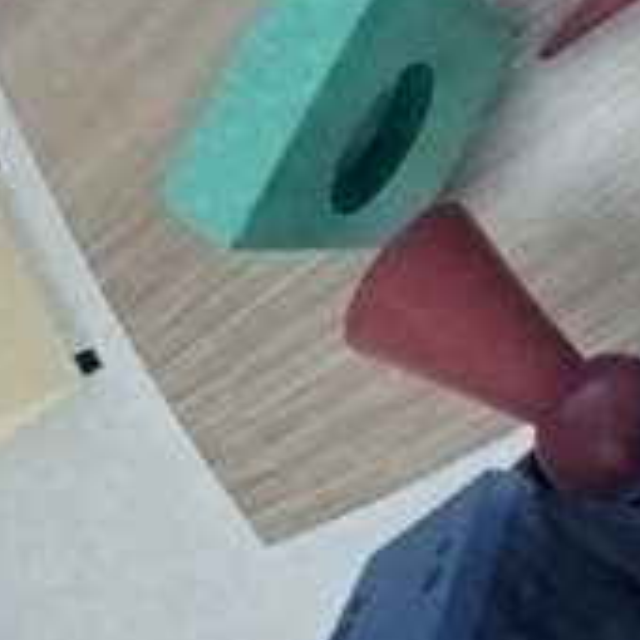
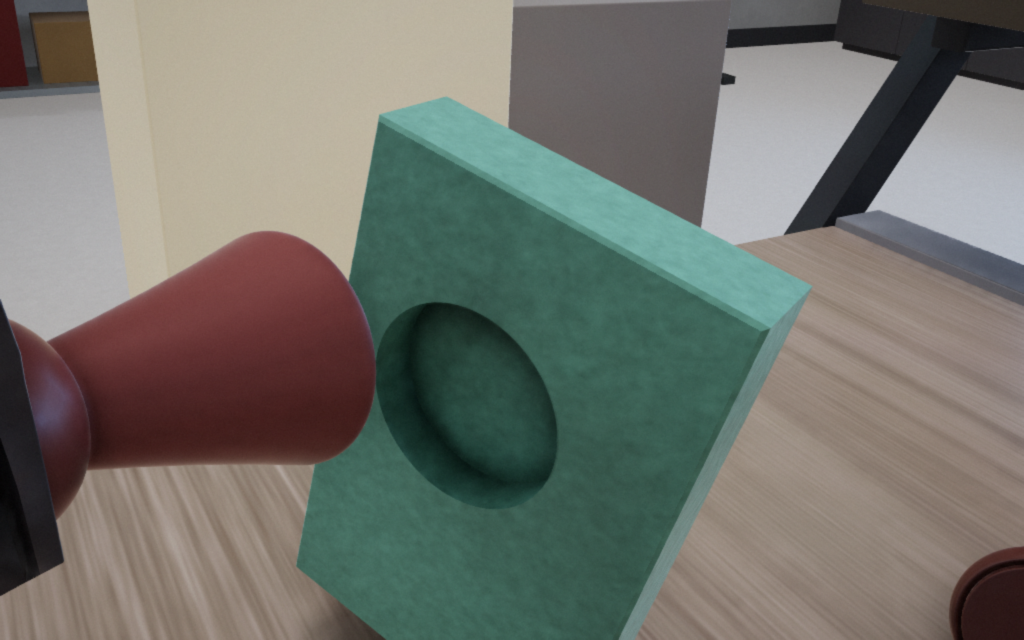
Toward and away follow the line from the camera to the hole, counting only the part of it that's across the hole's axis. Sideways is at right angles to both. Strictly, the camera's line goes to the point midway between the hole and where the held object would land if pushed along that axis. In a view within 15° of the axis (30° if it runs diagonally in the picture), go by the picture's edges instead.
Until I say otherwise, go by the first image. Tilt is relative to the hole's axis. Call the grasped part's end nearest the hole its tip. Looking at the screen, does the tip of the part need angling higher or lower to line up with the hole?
Lower

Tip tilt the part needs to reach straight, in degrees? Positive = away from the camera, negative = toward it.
-7°

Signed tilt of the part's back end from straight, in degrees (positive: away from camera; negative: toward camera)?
-7°

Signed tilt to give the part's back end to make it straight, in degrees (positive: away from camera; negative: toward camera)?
+7°

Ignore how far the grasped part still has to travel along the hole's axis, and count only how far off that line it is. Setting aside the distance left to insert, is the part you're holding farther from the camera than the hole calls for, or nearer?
Nearer

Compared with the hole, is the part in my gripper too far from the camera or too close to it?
It's too close to the camera.

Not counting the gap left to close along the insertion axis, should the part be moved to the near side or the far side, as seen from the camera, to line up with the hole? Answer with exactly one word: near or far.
far

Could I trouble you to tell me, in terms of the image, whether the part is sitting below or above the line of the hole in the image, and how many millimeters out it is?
Below, 22.9 mm
